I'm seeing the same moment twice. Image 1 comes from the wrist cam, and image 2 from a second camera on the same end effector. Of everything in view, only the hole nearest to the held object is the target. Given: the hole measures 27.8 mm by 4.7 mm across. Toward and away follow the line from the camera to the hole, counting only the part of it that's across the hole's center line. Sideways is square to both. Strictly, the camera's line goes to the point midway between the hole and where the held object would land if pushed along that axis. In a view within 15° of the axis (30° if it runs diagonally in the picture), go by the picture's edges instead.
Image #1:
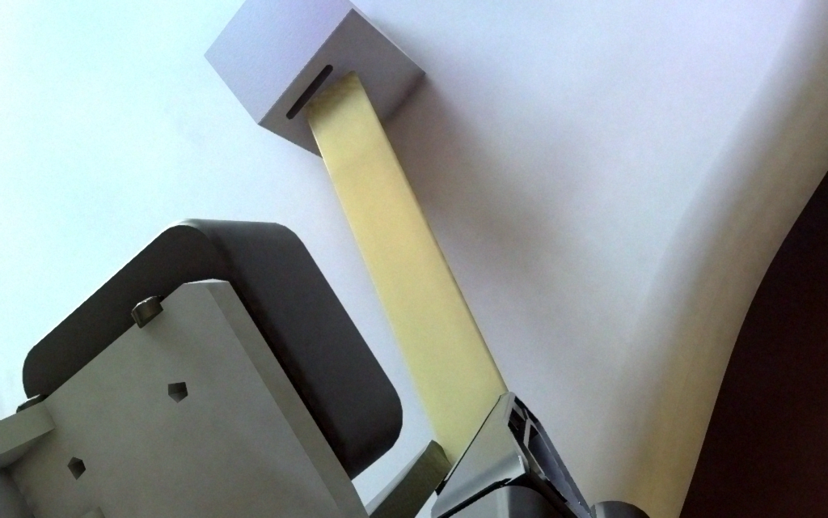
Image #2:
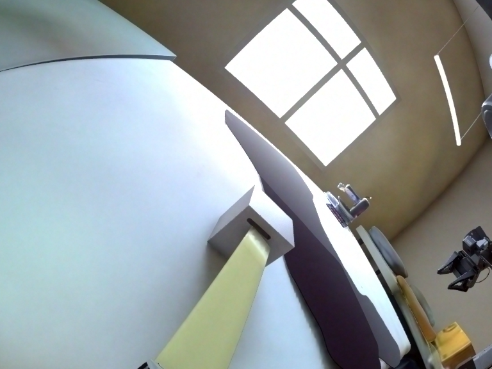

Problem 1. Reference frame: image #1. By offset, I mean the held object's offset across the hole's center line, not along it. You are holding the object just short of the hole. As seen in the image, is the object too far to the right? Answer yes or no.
Yes
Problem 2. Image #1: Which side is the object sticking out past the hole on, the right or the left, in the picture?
right
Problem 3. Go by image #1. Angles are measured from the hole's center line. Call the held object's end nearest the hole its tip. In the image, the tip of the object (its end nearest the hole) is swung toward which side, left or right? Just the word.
right
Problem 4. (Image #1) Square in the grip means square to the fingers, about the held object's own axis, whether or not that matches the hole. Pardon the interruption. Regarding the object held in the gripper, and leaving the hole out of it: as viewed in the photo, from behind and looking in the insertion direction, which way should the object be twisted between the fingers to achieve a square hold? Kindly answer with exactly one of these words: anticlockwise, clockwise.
anticlockwise
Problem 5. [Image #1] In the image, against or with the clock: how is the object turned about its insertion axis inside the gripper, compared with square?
with the clock
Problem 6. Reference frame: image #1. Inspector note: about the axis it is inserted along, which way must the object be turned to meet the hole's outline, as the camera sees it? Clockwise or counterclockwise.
counterclockwise
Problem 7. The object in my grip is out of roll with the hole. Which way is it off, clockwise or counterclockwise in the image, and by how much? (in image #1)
Clockwise, by 5°.
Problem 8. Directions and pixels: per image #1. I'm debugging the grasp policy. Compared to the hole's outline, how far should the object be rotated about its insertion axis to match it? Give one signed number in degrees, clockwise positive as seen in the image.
-5°
